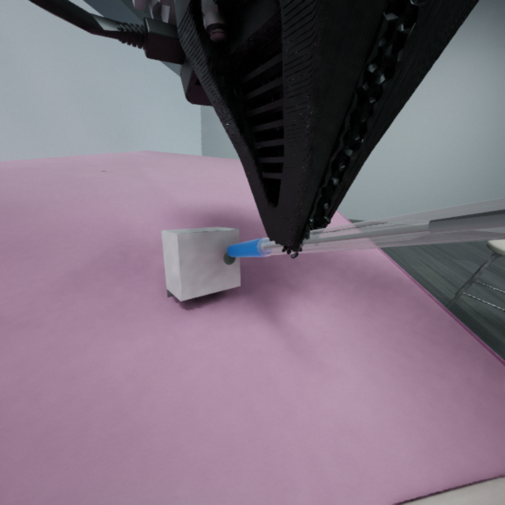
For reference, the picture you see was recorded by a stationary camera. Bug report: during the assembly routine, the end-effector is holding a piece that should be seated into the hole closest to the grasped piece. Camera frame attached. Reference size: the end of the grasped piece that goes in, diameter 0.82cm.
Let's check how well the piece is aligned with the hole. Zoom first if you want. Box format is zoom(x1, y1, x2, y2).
zoom(180, 200, 280, 300)
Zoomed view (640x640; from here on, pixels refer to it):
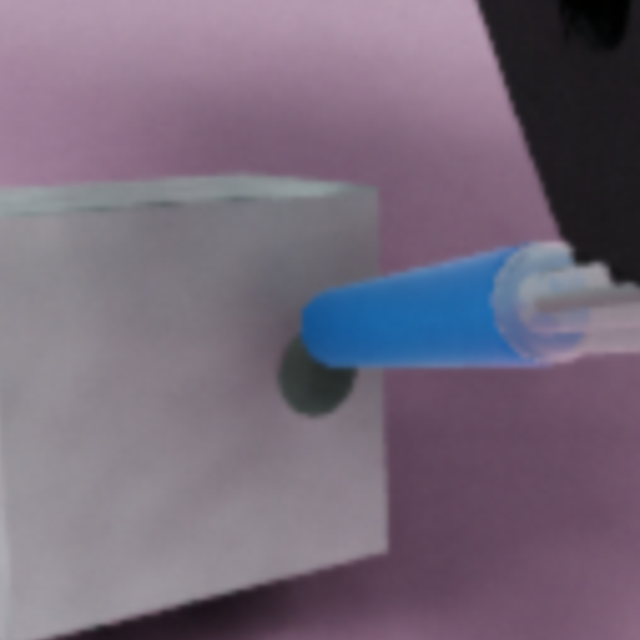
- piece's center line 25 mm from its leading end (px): [446, 314]
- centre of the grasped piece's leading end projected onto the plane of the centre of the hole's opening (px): [322, 325]
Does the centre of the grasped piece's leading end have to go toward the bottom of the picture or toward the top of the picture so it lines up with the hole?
down
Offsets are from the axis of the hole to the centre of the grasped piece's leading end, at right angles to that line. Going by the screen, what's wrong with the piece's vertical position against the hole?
It's high
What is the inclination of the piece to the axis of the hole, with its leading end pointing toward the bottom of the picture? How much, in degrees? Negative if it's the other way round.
7.5
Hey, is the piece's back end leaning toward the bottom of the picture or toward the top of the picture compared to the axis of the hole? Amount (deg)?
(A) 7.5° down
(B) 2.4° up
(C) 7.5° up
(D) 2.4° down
C
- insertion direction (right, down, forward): [-0.60, -0.14, 0.78]
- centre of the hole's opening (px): [318, 371]
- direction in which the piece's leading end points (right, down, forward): [-0.46, 0.04, 0.89]
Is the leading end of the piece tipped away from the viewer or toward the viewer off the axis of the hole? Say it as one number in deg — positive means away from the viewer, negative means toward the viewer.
12.5
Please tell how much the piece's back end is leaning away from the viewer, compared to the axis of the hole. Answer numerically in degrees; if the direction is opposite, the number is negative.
-12.5
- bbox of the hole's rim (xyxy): [277, 325, 356, 416]
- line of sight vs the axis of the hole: 33.0°
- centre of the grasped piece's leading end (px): [334, 328]
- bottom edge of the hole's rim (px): [305, 416]
